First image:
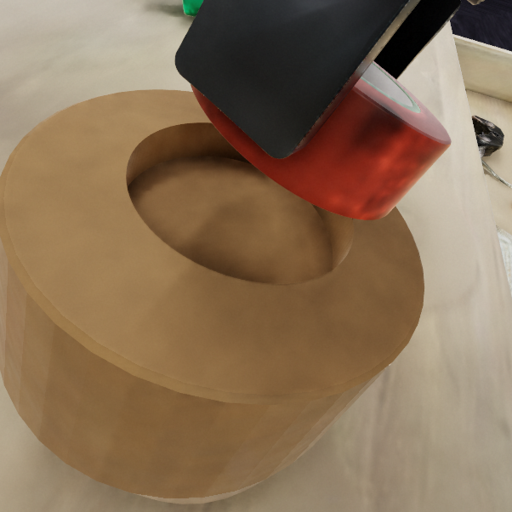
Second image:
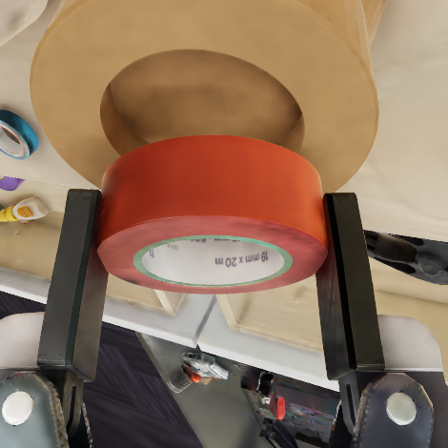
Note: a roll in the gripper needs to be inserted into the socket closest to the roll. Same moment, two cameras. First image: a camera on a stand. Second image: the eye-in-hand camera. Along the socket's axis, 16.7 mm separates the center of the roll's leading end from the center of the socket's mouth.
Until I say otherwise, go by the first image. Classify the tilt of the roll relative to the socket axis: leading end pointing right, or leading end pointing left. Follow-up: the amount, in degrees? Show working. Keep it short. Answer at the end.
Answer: Leading end at (299, 128)
10 mm back along its center line: (326, 93)
If it were straight, that would be at (318, 88)
The difference has a component of 9.6 px right
At about 4.73 px/mm, that's 9.6 / 4.73 = 2.0 mm
Its back end leans asin(2.0 / 10) = 12° that way, so its leading end points left
So: 12° left
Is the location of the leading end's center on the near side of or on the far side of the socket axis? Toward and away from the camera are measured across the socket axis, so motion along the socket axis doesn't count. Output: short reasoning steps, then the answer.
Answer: The first image: leading end at (299, 128), socket at (252, 185)
The second image: leading end at (211, 189), socket at (201, 130)
Let g be the gap along the axis, d the offset away from the first image's camera, and s the offset to the right in the first image
s ≈ 4.4 mm
In the first image it looks 15.5 mm out along the axis: 0.82 g + 0.58 d - 0.02 s = 15.5
In the second image it looks 4.9 mm across the axis (right is positive): 0.91 d + 0.42 s = 4.9
Solving: g = 16.6 mm, d = 3.4 mm
So: Far side
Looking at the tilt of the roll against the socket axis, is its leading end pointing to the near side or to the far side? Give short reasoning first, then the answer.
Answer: Leading end at (299, 128)
10 mm back along its center line: (326, 93)
If it were straight, that would be at (318, 88)
The difference has a component of 0.6 px to the far side
At about 1.4 px/mm, that's 0.6 / 1.4 = 0.4 mm
Its back end leans asin(0.4 / 10) = 2° that way, so its leading end points to the near side
So: Near side
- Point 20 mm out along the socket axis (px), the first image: (284, 112)
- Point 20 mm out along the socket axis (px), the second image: (191, 191)
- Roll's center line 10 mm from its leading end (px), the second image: (211, 227)
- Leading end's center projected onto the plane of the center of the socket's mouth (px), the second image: (218, 140)
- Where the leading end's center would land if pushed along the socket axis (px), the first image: (272, 185)
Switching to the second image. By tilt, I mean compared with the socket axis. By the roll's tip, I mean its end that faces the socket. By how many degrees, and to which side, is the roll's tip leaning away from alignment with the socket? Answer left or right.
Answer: 7 degrees, left
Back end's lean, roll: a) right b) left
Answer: a
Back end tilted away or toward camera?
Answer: away
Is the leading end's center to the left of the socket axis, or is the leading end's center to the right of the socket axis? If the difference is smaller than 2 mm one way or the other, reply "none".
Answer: Right
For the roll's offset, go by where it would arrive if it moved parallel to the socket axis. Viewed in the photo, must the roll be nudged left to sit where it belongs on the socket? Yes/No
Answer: Yes
